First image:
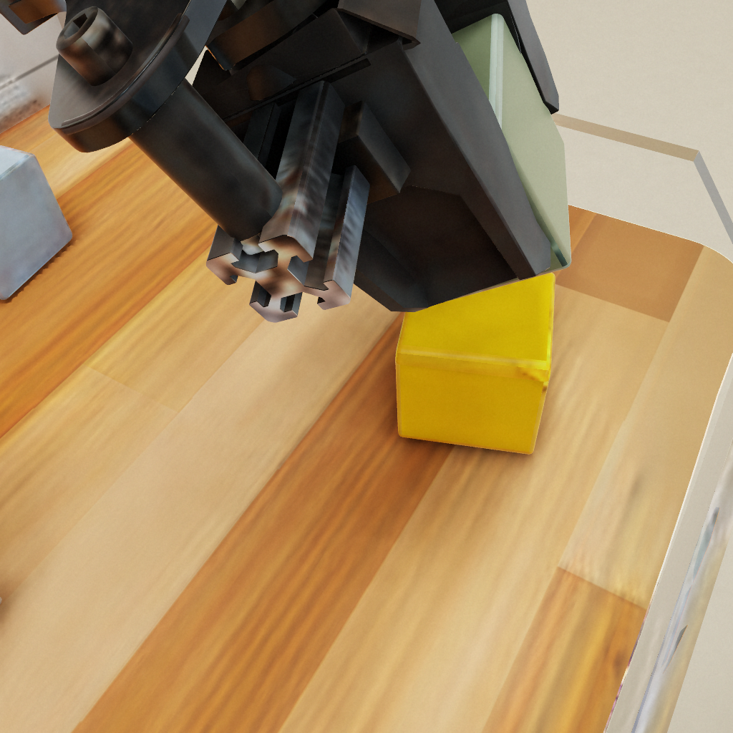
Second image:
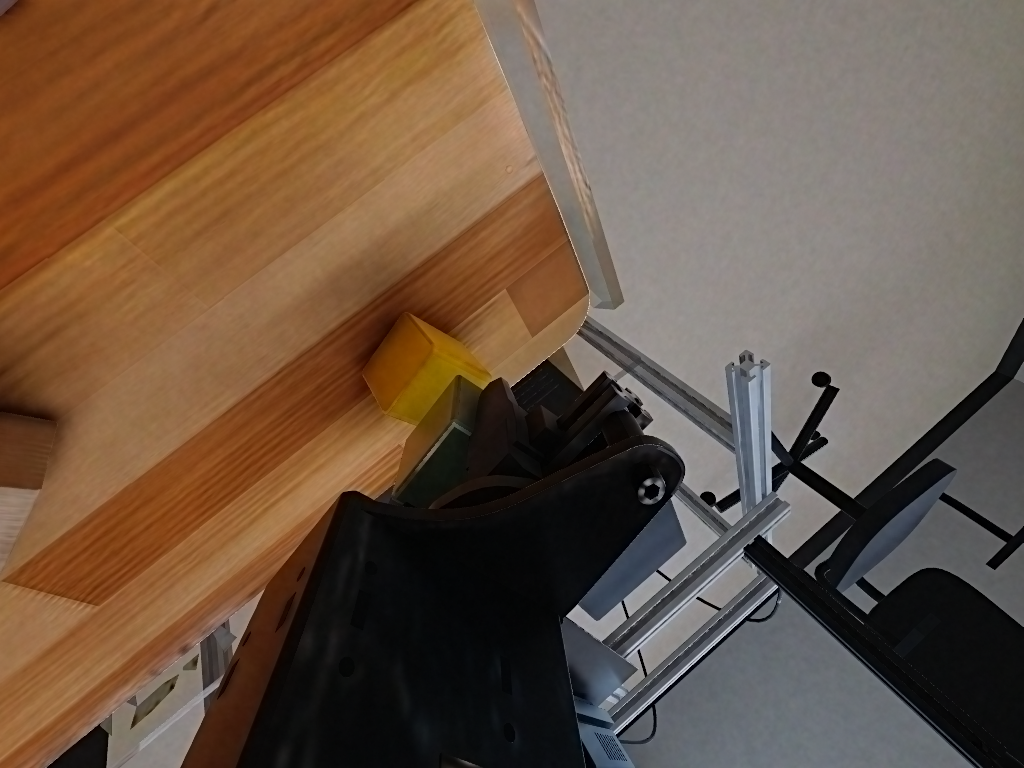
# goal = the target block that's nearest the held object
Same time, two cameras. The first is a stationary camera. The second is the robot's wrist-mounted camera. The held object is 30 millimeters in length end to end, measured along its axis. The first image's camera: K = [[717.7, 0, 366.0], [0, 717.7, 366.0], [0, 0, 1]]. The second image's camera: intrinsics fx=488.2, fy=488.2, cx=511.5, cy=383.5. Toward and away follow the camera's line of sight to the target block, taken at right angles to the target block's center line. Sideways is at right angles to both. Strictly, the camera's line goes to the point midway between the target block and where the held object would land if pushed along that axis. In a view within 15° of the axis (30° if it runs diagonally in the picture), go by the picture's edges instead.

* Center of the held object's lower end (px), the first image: [489, 230]
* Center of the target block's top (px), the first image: [479, 309]
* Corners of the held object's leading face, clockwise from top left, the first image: [423, 198], [567, 145], [574, 270], [411, 315]
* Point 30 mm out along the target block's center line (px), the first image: [490, 183]
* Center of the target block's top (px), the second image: [442, 397]
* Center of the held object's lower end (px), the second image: [469, 430]
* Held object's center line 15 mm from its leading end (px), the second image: [468, 456]
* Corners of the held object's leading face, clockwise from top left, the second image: [457, 371], [534, 421], [479, 484], [404, 440]
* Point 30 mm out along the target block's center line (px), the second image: [482, 450]
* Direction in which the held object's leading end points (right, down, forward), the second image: [-0.06, -0.41, 0.91]
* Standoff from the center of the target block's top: 19.9 mm
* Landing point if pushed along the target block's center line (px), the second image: [444, 397]
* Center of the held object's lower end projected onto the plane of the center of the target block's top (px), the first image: [482, 308]

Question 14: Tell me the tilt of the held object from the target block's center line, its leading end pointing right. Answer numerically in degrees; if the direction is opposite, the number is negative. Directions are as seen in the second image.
18

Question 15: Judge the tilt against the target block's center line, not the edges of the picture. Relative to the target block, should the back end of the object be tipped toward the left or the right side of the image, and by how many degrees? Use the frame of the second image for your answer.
Toward the right side, 18 degrees

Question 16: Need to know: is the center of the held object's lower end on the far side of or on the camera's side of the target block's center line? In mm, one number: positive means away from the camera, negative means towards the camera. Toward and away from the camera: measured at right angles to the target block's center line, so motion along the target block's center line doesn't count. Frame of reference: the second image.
0.4

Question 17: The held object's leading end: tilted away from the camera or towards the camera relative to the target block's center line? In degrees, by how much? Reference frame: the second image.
23° away

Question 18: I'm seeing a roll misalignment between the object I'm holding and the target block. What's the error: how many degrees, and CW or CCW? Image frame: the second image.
3° CCW

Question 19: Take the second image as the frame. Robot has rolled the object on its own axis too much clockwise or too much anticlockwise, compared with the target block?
anticlockwise
